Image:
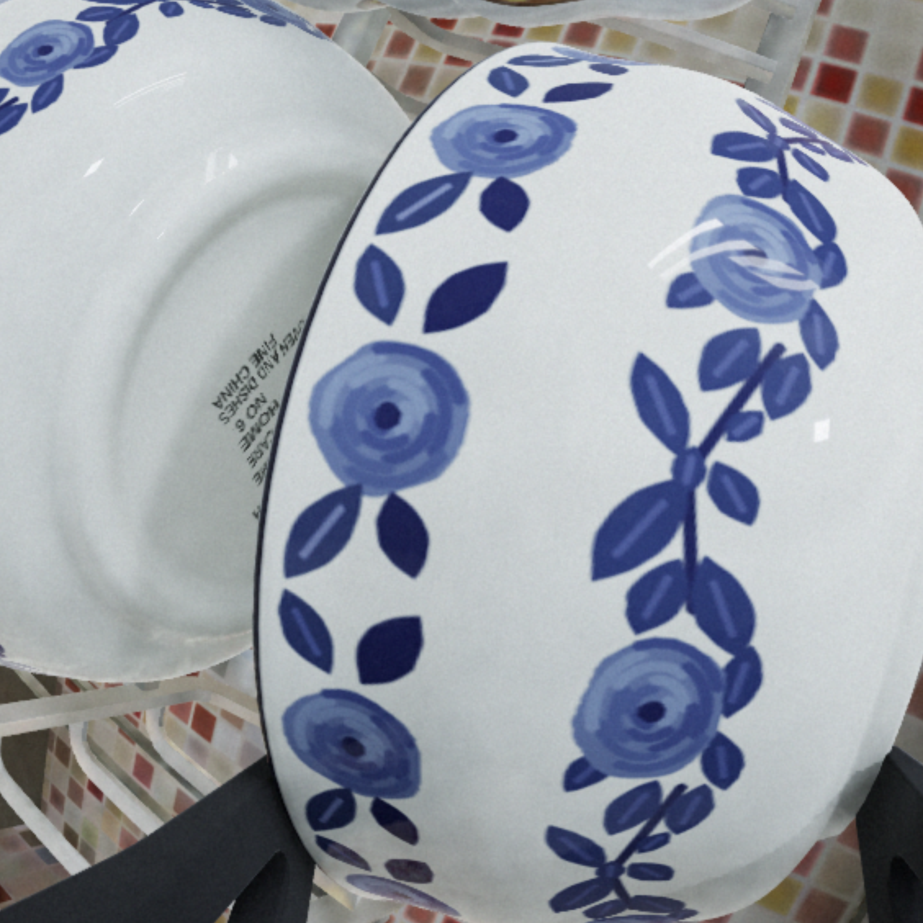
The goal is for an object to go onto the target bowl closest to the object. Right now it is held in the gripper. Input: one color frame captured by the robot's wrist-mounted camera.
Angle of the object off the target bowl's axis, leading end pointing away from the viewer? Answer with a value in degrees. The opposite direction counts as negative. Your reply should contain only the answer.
-2.8

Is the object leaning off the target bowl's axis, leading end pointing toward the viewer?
Yes

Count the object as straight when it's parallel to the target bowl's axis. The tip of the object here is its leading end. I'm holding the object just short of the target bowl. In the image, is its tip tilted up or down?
Down

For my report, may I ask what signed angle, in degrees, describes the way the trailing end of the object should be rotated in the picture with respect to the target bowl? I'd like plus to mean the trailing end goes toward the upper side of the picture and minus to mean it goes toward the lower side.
-9.8°

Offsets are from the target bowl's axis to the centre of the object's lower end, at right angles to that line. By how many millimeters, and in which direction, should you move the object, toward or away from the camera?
27.5 mm toward the camera

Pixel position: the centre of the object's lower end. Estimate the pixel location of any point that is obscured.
(525, 484)

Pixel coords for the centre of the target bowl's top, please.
(299, 405)

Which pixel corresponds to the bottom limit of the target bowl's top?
(207, 643)

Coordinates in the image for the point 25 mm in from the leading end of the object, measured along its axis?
(656, 514)

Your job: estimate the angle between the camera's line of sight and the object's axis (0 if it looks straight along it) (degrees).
70.0

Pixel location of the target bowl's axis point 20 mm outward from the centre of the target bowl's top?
(387, 443)

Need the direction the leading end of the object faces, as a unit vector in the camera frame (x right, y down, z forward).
[-0.93, -0.21, 0.30]

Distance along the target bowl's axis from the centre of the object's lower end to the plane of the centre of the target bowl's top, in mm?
33.0 mm

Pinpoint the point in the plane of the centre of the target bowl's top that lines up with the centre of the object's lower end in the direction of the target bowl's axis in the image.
(385, 425)

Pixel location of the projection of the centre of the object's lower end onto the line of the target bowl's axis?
(453, 472)
